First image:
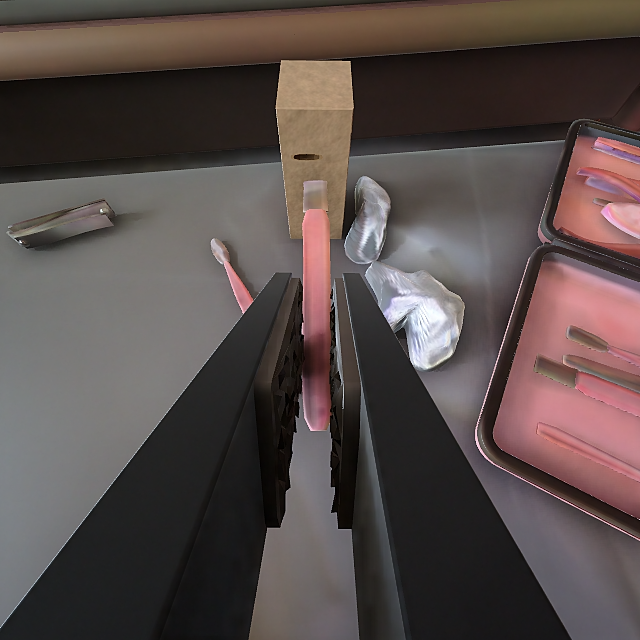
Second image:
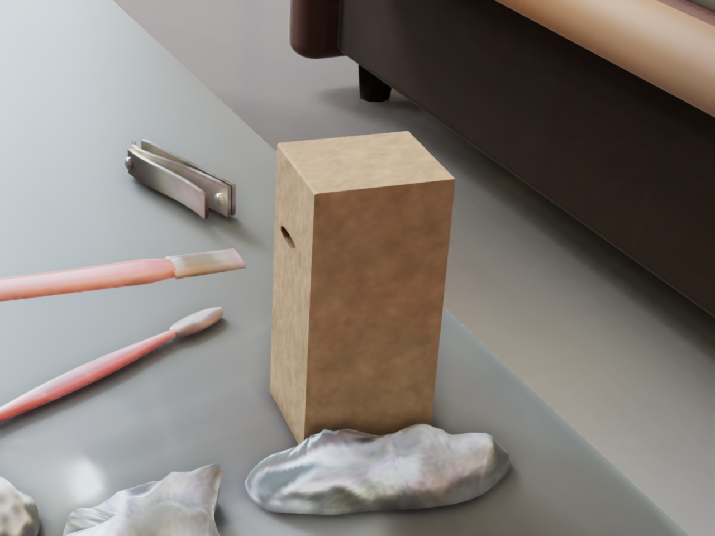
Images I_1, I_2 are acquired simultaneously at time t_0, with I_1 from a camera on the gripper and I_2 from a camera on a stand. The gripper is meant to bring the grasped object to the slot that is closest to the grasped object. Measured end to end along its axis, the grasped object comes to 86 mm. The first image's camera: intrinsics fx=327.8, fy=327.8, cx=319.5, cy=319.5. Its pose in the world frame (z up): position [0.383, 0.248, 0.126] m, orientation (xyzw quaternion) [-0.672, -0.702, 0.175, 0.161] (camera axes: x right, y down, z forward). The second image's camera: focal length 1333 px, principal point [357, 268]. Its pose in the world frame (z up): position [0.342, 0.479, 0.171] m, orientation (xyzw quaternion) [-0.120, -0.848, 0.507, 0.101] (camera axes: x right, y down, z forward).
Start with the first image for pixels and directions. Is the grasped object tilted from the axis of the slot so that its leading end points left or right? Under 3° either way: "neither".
neither
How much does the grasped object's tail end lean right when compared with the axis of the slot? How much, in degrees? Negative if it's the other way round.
1
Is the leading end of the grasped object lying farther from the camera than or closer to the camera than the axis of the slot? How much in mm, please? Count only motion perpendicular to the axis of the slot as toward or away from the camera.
1.6 mm farther
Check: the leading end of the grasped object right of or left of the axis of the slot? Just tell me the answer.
right
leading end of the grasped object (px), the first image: [315, 182]
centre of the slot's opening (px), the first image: [306, 157]
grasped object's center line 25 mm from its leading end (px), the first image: [316, 235]
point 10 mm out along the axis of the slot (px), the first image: [306, 175]
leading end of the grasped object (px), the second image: [239, 258]
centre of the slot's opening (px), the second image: [287, 237]
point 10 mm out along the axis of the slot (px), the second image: [242, 243]
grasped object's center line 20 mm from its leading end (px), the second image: [144, 271]
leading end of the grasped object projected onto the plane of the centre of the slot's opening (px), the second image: [292, 252]
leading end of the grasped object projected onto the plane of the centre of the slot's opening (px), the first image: [315, 161]
